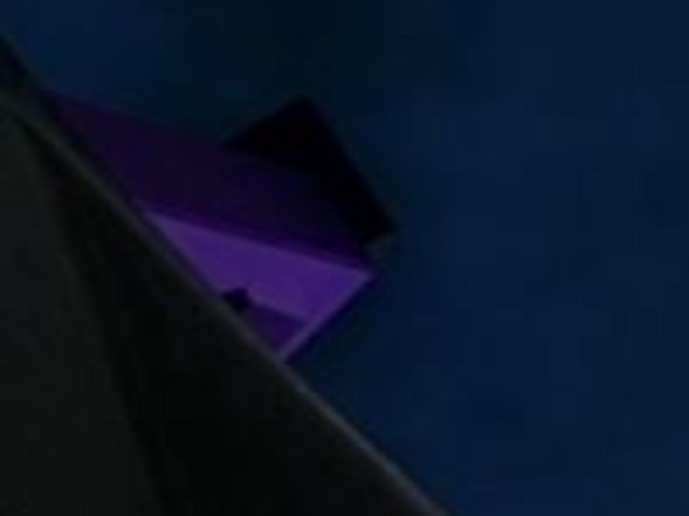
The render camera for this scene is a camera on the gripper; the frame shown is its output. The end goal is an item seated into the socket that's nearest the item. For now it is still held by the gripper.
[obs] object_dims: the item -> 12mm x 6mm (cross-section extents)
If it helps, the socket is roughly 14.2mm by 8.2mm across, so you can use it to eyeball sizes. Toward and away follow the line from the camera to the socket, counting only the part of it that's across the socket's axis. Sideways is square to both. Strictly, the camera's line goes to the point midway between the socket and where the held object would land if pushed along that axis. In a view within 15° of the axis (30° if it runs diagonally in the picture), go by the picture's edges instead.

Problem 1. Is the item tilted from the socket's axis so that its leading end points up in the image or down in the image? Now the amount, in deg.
down, 25°

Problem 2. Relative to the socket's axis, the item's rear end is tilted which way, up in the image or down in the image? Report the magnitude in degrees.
up, 25°

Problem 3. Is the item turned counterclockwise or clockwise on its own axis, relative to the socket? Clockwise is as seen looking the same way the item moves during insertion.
counterclockwise
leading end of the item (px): (251, 309)
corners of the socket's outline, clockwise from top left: (93, 228), (305, 92), (407, 248), (189, 376)
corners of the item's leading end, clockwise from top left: (126, 347), (309, 169), (381, 270), (192, 451)
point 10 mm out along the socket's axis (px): (133, 323)
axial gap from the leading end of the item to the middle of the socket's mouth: 4 mm
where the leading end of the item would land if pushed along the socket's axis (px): (289, 279)
